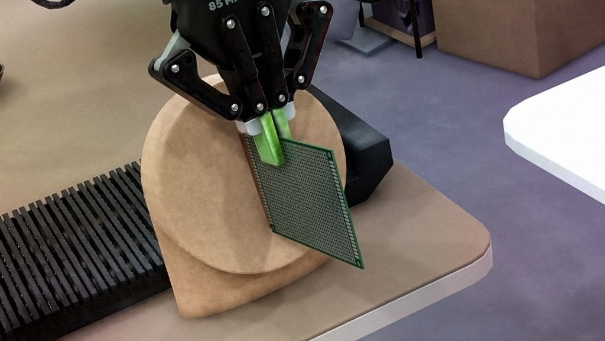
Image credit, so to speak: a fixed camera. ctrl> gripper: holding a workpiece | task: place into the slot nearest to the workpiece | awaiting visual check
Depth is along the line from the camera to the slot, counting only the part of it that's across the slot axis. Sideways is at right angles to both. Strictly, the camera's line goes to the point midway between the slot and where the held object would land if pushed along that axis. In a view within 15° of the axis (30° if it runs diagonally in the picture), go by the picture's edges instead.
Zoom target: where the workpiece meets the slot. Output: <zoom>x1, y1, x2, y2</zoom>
<zoom>150, 60, 390, 300</zoom>
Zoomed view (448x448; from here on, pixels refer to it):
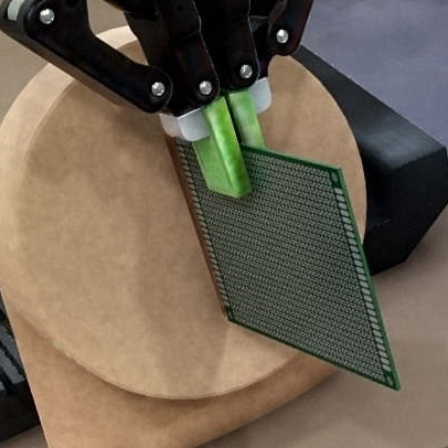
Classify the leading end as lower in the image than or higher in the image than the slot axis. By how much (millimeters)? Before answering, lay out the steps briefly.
Leading end at [202, 224], slot at [196, 215]
Gap along the axis ≈ 5.3 mm
Pushed straight in, it lands at [197, 223]
Its miss has a component of 6.4 px down in the image
Scale that way ≈ 2.63 px/mm
Offset = 6.4 / 2.63 = 2.4 mm
Answer: 2.4 mm lower
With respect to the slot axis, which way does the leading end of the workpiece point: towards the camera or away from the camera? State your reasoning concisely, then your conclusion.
Leading end at [202, 224]
50 mm back along its center line: [266, 246]
If it were straight, that would be at [249, 243]
The difference has a component of 16.7 px away from the camera
At about 2.59 px/mm, that's 16.7 / 2.59 = 6.4 mm
Its back end leans asin(6.4 / 50) = 7° that way, so its leading end points towards the camera
Answer: Towards
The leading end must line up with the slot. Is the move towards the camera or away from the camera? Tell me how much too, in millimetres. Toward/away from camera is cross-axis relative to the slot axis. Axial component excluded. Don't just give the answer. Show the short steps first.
Leading end at [202, 224], slot at [196, 215]
Gap along the axis ≈ 5.3 mm
Pushed straight in, it lands at [197, 223]
Its miss has a component of 3.4 px away from the camera
Scale that way ≈ 2.46 px/mm
Offset = 3.4 / 2.46 = 1.4 mm
Answer: 1.4 mm towards
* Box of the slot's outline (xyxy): [157, 111, 235, 317]
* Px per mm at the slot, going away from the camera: 2.5
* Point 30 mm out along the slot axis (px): [224, 226]
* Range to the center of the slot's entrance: 76.2 cm
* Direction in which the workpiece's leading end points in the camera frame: [-0.49, -0.15, 0.86]
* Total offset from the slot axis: 2.8 mm
